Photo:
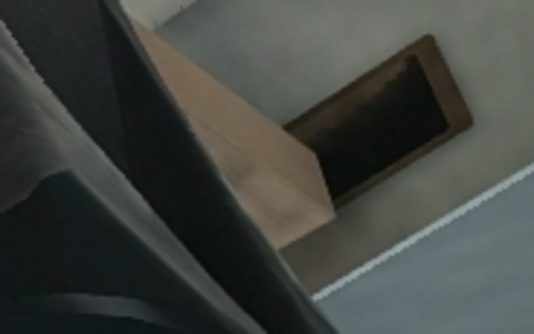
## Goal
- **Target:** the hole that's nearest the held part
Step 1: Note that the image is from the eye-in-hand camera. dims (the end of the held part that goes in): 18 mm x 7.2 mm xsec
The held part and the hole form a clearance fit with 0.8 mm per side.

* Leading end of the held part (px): (247,230)
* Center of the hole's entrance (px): (342,146)
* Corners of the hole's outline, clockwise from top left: (242,162), (414,51), (450,128), (270,240)
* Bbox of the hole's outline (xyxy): [242, 51, 450, 240]
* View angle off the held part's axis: 41°
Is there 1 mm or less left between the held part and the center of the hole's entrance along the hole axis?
Yes
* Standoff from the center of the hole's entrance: 1 mm
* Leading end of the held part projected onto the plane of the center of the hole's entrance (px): (251,233)
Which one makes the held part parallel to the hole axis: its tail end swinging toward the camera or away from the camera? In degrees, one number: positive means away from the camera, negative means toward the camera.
0
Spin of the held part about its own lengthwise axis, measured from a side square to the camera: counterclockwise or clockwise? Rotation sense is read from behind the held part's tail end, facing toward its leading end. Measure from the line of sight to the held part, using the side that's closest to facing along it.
Clockwise
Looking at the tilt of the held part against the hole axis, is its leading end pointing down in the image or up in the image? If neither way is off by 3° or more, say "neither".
neither
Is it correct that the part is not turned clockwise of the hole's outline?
No
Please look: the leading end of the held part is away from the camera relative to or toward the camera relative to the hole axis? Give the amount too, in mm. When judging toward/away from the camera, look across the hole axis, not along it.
Away, 3 mm
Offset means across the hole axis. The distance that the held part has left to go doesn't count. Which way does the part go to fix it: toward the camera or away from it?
Toward the camera, 3 mm.
